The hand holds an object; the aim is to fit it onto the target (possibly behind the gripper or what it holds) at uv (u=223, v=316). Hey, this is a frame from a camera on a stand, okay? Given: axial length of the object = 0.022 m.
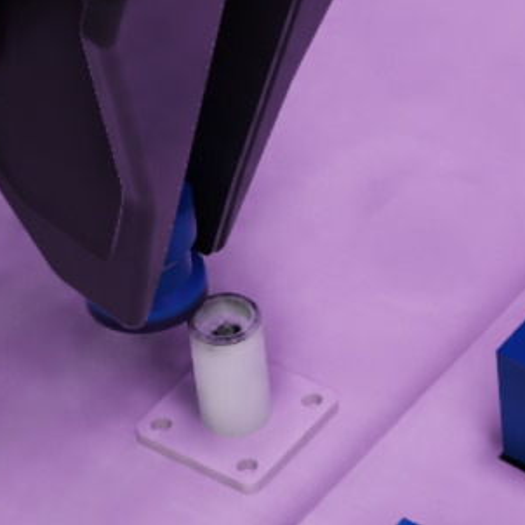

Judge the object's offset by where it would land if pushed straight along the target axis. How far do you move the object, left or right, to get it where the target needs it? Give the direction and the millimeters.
8.3 mm right
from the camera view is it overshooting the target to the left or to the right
to the left
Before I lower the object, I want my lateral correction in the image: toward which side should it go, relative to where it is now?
The right.
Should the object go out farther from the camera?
No
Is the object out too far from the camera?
Yes
